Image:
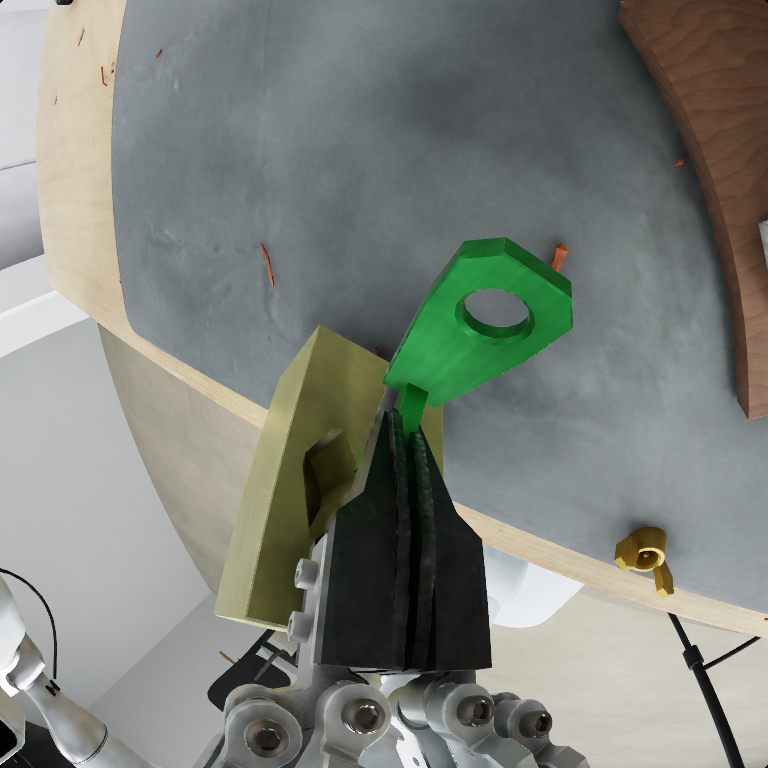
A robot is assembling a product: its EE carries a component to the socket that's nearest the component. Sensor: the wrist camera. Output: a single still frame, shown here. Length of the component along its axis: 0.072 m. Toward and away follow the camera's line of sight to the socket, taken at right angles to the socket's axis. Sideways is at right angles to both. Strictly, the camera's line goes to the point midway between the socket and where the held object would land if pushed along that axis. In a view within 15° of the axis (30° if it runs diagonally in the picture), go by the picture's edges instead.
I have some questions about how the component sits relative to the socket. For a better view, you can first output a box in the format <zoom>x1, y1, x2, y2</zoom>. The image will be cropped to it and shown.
<zoom>180, 190, 620, 630</zoom>
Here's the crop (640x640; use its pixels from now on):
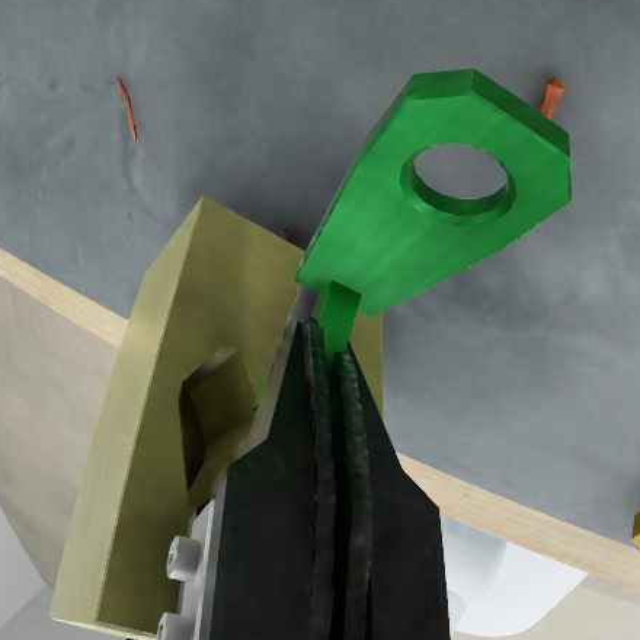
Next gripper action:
Tilt the component's rear end 19° further from the camera, pivoting on its leading end. Shift the component 5.1 mm toward the bottom of the picture and 20.7 mm nearer to the camera. Then slide it straight in.
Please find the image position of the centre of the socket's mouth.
(218,422)
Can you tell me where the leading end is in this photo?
(293,338)
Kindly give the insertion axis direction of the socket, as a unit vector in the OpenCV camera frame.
[-0.57, 0.51, 0.64]
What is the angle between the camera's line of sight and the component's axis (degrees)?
26°
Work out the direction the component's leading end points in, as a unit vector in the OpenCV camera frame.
[-0.34, 0.38, 0.86]
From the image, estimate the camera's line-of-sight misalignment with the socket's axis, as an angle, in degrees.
34°
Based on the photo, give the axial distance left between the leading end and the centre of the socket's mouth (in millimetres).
10.6 mm
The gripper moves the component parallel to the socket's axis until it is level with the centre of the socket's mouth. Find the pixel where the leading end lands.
(266,358)
